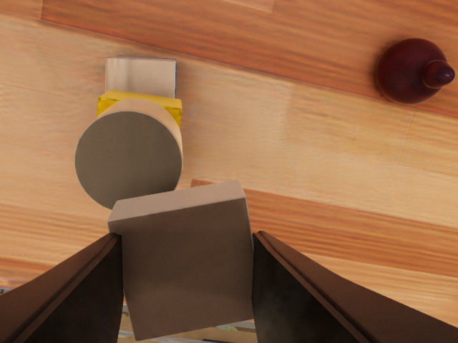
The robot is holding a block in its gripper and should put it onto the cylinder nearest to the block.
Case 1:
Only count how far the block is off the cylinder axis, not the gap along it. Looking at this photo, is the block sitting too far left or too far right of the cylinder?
It's sitting too far right.

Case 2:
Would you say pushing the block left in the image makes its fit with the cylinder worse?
No

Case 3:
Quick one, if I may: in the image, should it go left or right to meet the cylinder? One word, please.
left

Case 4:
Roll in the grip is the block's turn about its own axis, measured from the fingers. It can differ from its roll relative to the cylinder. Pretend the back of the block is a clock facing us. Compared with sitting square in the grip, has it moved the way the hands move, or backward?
It has moved backward, 11°.

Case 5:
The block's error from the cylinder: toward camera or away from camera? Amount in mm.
Away from camera, 12.7 mm.

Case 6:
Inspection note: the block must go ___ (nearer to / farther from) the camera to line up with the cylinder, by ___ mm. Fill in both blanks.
Nearer to, 12.7 mm
